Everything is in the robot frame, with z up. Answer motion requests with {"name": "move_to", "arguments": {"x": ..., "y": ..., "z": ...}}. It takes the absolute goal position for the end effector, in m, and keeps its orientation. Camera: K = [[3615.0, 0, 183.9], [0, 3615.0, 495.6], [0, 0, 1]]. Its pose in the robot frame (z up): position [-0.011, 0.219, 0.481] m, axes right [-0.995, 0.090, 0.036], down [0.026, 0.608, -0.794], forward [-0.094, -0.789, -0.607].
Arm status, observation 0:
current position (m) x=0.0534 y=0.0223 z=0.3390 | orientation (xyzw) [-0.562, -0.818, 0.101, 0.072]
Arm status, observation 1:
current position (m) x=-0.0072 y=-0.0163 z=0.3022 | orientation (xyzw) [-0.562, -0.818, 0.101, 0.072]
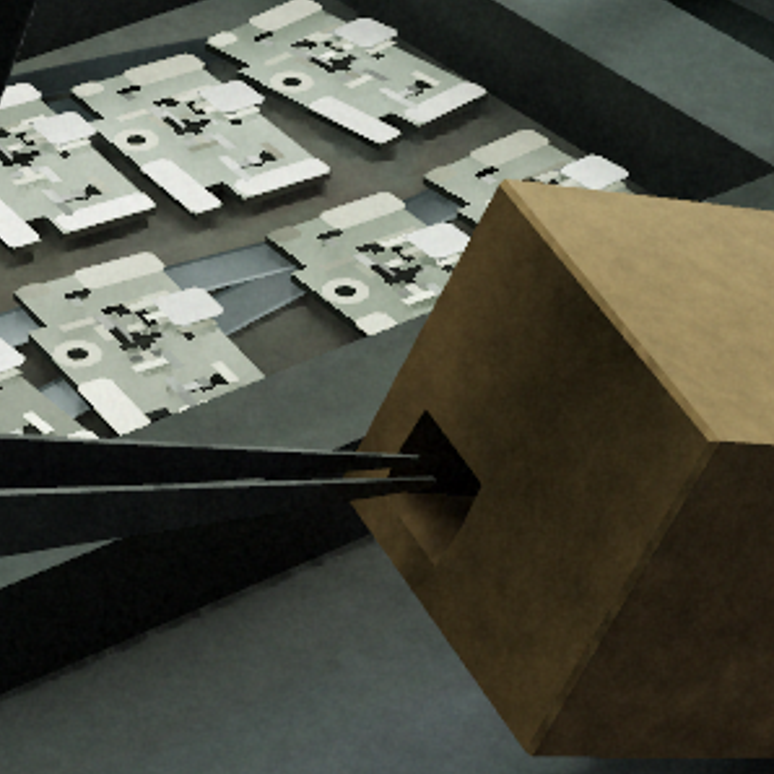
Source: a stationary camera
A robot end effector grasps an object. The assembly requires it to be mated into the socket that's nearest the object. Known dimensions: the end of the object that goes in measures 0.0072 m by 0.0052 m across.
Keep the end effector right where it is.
{"name": "move_to", "arguments": {"x": -0.0072, "y": -0.0163, "z": 0.3022}}

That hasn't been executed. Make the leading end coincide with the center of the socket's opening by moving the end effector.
{"name": "move_to", "arguments": {"x": -0.0078, "y": -0.0163, "z": 0.3004}}
